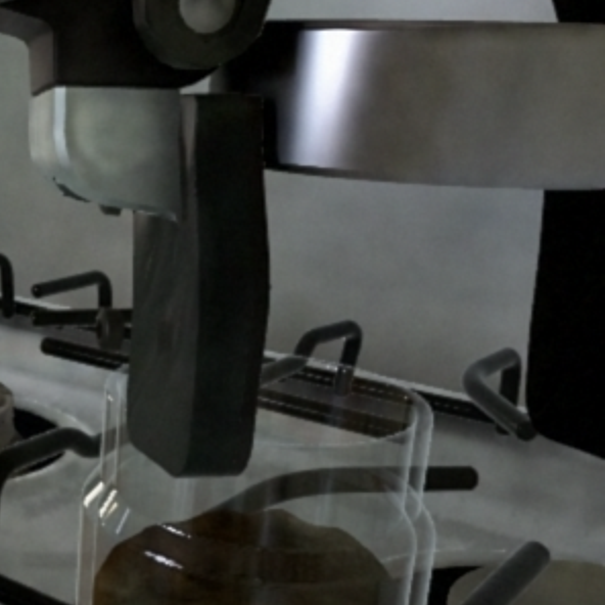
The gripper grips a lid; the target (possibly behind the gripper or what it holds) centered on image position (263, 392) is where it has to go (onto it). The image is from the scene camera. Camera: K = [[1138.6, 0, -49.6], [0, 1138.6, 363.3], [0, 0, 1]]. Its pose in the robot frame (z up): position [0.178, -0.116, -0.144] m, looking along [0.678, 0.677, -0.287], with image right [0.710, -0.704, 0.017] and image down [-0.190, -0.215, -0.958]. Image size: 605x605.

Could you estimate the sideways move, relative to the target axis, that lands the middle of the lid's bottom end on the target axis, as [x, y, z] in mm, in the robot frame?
[1.5, 16.2, 0.0]
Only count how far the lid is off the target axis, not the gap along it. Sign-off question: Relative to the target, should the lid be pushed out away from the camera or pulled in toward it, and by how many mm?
Out away from the camera, 8 mm
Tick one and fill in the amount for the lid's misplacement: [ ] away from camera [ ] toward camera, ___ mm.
Toward camera, 8 mm
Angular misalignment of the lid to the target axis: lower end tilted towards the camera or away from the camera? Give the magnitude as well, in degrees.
1° towards
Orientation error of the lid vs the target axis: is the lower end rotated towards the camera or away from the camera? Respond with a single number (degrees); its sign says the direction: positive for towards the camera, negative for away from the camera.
1
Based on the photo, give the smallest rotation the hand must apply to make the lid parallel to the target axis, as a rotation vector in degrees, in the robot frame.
[0, -1, 0]
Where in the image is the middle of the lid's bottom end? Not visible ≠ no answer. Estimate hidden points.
(420, 164)
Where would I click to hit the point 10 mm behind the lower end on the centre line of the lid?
(433, 66)
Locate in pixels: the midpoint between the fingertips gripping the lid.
(398, 469)
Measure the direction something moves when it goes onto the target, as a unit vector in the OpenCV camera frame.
[-0.02, 0.96, 0.29]
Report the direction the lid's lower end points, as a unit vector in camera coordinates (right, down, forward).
[-0.02, 0.96, 0.27]
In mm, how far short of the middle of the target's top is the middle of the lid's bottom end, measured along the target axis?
30 mm
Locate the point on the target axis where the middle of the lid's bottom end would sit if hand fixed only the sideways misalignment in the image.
(288, 150)
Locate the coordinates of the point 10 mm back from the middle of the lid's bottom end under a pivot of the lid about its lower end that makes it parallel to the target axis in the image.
(433, 66)
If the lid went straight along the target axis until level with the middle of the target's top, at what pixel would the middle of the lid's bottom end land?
(385, 428)
